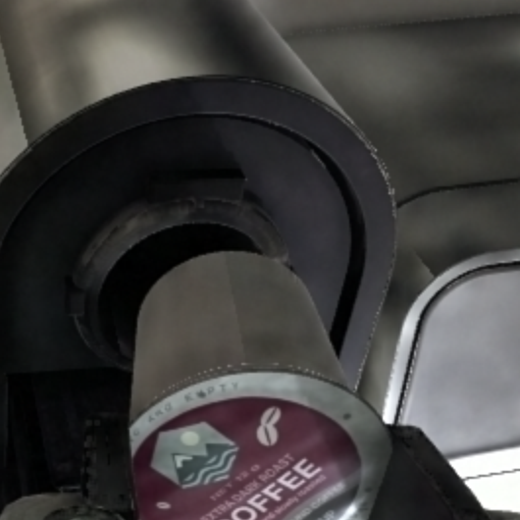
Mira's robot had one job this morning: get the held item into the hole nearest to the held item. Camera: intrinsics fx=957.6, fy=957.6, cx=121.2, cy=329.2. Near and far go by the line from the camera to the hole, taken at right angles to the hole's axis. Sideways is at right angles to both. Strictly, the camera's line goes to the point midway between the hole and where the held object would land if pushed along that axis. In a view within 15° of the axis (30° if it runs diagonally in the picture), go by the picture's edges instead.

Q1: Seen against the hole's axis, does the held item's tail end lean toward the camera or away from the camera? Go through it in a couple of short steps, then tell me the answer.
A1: Leading end at (225, 323)
30 mm back along its center line: (241, 421)
If it were straight, that would be at (270, 421)
The difference has a component of 8.9 px toward the camera
At about 3.6 px/mm, that's 8.9 / 3.6 = 2.5 mm
Its tail end leans asin(2.5 / 30) = 5° that way, so its leading end points away from the camera
So: toward
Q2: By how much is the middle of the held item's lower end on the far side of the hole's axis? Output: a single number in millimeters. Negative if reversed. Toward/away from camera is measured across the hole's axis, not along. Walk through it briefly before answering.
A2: Leading end at (225, 323), hole at (185, 299)
Gap along the axis ≈ 38.4 mm
Pushed straight in, it lands at (180, 226)
Its miss has a component of 69.2 px toward the camera
Scale that way ≈ 3.17 px/mm
Offset = 69.2 / 3.17 = 21.8 mm
So: -21.8
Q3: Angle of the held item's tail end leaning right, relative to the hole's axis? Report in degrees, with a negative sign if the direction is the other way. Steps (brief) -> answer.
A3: Leading end at (225, 323)
30 mm back along its center line: (241, 421)
If it were straight, that would be at (270, 421)
The difference has a component of 26.7 px left
At about 5.38 px/mm, that's 26.7 / 5.38 = 5.0 mm
Its tail end leans asin(5.0 / 30) = 10° that way, so its leading end points right
So: -10
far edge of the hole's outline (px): (212, 358)
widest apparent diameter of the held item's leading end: 177 px
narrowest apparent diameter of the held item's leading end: 138 px
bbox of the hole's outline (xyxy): [99, 223, 271, 366]
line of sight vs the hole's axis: 40°
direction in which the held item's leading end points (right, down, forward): [-0.01, -0.62, 0.79]
